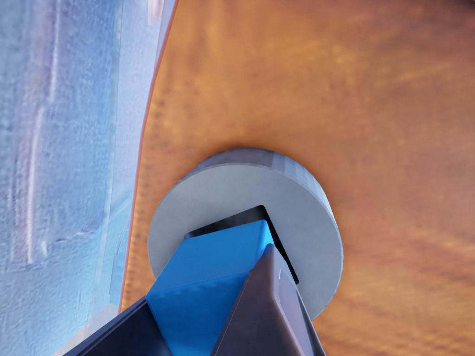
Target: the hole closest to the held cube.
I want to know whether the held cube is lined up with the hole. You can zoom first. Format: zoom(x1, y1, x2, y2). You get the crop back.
zoom(120, 106, 370, 356)
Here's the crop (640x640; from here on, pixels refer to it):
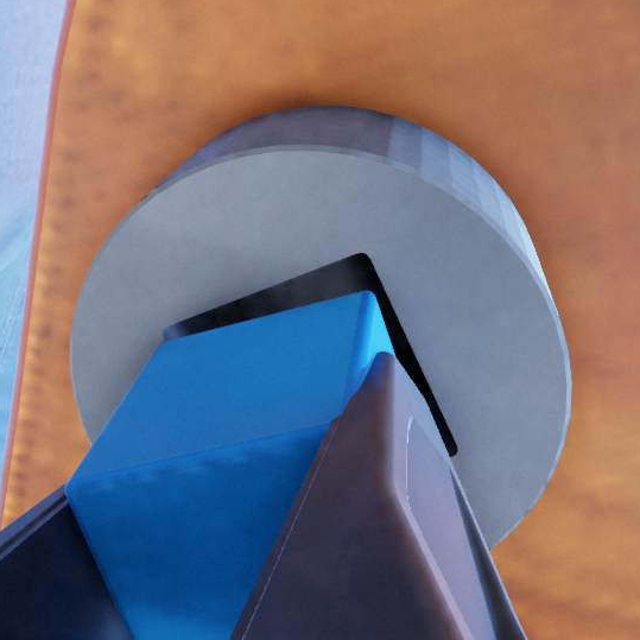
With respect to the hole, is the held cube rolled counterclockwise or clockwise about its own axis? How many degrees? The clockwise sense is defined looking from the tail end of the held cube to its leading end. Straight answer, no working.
Clockwise, 6°
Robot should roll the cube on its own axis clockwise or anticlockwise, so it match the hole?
anticlockwise
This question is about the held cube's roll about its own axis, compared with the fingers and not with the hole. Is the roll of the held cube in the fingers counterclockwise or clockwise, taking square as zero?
Clockwise
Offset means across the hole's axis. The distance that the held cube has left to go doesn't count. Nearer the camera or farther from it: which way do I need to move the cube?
Nearer the camera.
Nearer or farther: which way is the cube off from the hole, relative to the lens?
Farther
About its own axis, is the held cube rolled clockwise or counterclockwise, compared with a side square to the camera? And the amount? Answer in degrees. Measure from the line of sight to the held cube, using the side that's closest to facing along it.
Counterclockwise, 32°
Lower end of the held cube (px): (300, 417)
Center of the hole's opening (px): (309, 392)
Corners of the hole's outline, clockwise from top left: (158, 330), (366, 249), (461, 455), (258, 517)
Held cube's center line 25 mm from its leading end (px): (262, 557)
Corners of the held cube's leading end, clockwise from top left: (156, 341), (373, 285), (443, 493), (235, 533)
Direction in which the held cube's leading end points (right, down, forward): [0.15, -0.28, 0.95]
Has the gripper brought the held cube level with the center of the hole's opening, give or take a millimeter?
No
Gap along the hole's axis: 3 mm
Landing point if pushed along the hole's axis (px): (302, 406)
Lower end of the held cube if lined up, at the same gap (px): (306, 402)
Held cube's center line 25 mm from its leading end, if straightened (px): (262, 556)
